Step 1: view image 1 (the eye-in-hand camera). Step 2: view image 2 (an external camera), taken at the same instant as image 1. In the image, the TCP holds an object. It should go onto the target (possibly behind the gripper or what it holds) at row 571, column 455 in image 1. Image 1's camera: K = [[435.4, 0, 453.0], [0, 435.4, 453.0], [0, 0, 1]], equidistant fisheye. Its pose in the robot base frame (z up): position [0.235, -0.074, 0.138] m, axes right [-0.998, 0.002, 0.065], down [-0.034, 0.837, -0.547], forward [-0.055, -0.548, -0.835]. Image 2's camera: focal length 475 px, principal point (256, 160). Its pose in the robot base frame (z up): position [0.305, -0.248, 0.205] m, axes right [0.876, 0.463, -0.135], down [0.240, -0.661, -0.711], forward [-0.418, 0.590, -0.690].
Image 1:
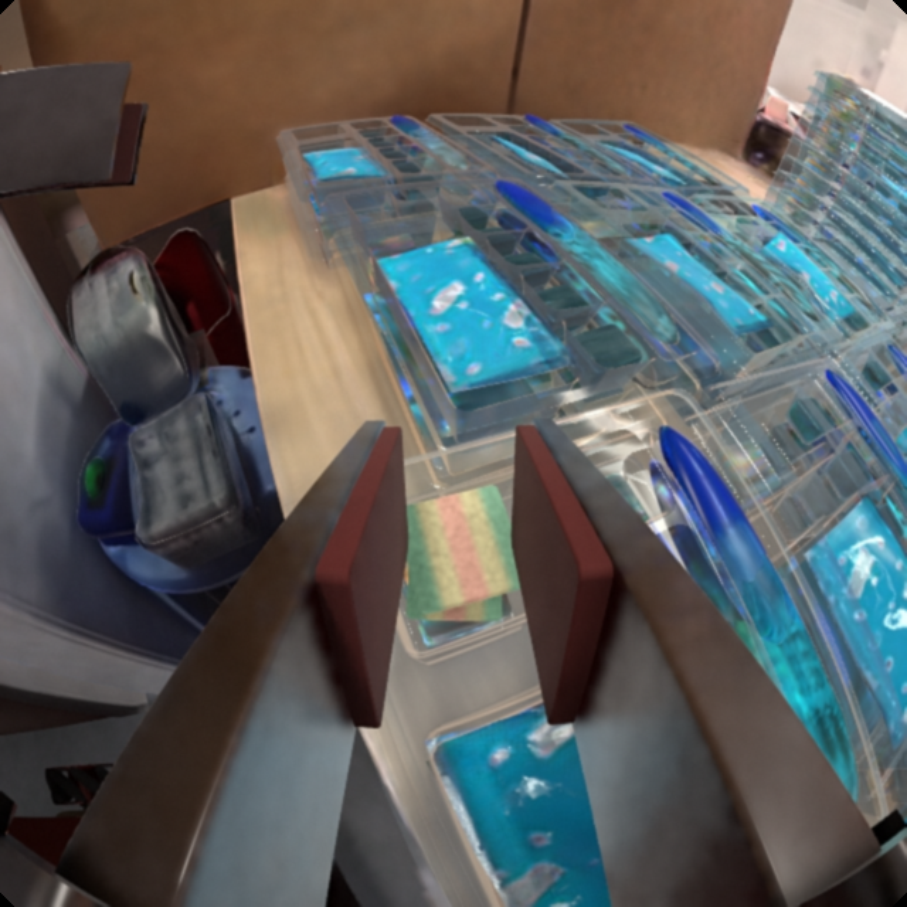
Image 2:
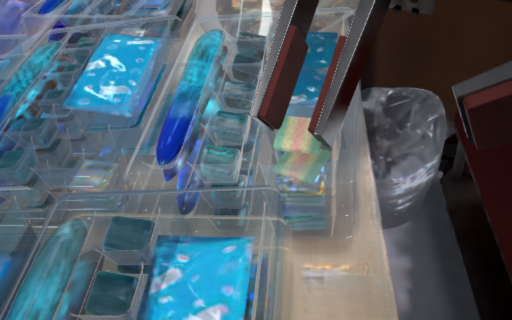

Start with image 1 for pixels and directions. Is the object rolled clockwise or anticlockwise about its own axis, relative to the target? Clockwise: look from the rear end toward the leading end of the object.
Anticlockwise

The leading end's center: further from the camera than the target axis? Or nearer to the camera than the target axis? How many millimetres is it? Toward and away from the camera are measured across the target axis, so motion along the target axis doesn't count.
0 mm

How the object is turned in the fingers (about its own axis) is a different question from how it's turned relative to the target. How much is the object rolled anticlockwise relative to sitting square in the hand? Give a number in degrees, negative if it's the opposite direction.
15

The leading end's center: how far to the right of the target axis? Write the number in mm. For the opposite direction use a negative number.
0

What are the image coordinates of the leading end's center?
(461, 549)

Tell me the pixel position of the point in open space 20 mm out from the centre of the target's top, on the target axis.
(463, 537)

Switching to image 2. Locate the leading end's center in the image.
(299, 136)

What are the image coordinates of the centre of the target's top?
(301, 159)

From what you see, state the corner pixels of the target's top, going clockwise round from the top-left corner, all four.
(291, 140), (330, 150), (312, 180), (272, 169)

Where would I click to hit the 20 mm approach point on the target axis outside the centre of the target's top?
(298, 127)

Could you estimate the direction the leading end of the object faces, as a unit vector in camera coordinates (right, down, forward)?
[0.08, 0.69, 0.72]

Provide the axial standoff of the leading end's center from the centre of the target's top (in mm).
15 mm

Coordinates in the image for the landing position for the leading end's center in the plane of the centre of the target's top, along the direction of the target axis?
(301, 159)

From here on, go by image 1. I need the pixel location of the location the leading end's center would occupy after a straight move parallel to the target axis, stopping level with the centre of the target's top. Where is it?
(455, 572)

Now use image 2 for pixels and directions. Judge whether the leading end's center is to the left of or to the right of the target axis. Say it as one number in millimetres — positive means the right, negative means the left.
0
